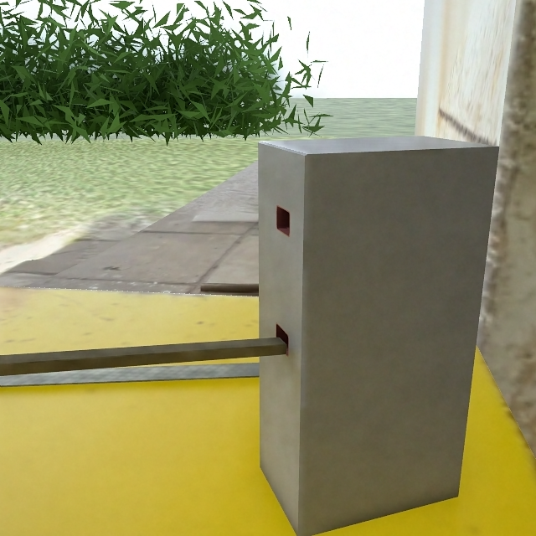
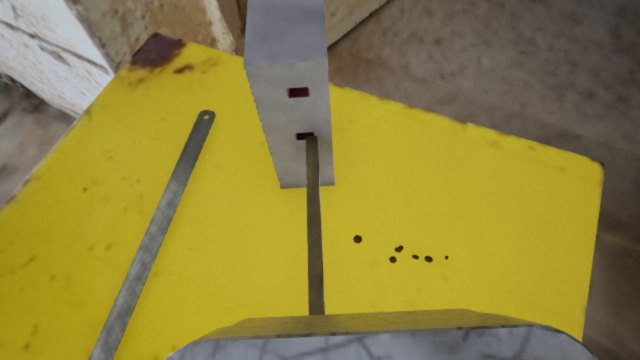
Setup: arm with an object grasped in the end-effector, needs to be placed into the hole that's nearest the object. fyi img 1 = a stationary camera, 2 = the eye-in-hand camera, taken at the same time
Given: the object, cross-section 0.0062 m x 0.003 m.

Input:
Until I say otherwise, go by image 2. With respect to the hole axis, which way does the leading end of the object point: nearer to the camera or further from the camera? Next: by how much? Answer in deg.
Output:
Further, 4.7°
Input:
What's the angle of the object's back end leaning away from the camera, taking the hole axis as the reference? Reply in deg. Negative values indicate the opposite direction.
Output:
-4.7
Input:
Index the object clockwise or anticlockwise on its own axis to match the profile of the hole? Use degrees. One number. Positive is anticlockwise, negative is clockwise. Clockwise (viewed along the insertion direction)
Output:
-3.4
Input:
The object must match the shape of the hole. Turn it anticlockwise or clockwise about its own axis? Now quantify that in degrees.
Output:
Clockwise, 3.4°
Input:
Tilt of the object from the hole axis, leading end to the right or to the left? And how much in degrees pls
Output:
Right, 0.5°
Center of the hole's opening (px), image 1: [282, 339]
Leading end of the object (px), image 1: [283, 345]
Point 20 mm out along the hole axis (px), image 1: [211, 350]
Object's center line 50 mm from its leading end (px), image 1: [90, 359]
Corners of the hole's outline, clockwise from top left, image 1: [276, 322], [288, 335], [288, 356], [276, 342]
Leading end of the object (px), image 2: [311, 137]
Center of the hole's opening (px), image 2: [305, 136]
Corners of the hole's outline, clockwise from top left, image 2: [295, 133], [313, 132], [314, 139], [296, 140]
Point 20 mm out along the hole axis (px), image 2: [305, 169]
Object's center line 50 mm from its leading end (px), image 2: [314, 223]
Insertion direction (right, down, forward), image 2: [-0.04, -0.87, 0.49]
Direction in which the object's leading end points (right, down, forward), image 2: [-0.03, -0.83, 0.56]
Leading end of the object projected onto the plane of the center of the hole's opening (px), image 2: [311, 136]
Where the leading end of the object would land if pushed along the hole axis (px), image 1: [286, 345]
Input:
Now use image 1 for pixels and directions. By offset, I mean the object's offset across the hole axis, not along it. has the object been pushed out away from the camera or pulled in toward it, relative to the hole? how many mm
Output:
pulled in toward the camera, 3.0 mm
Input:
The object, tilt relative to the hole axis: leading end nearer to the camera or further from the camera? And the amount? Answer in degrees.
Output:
Further, 2.0°
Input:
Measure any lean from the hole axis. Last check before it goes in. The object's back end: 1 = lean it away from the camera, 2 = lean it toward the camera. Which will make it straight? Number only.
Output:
1
